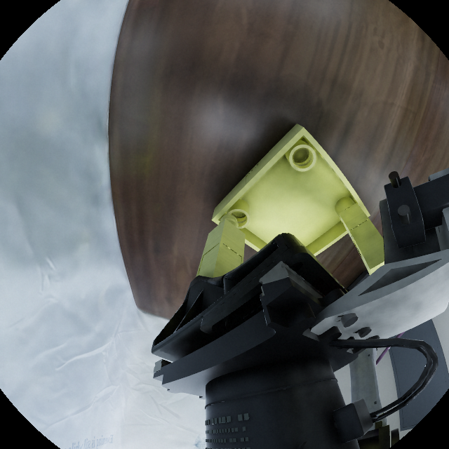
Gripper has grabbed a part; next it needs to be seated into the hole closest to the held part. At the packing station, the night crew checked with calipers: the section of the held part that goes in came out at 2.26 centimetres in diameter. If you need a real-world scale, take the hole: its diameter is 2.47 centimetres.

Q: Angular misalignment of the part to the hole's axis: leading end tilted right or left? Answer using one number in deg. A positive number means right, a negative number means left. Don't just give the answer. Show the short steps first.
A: Leading end at (229, 220)
50 mm back along its center line: (223, 248)
If it were straight, that would be at (224, 249)
The difference has a component of 1.0 px left
At about 0.96 px/mm, that's 1.0 / 0.96 = 1.0 mm
Its tail end leans asin(1.0 / 50) = 1° that way, so its leading end points right
Final answer: 1
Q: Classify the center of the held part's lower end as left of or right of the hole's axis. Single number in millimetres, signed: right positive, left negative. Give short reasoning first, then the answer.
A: Leading end at (229, 220), hole at (237, 219)
Gap along the axis ≈ 12.6 mm
Pushed straight in, it lands at (229, 215)
Its miss has a component of 8.4 px left
Scale that way ≈ 0.77 px/mm
Offset = 8.4 / 0.77 = 10.9 mm
Final answer: -10.9
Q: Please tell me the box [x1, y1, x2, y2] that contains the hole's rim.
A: [228, 211, 247, 226]
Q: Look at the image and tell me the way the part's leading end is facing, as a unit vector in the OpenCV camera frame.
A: [0.13, -0.59, 0.80]
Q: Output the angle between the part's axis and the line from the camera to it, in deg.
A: 36
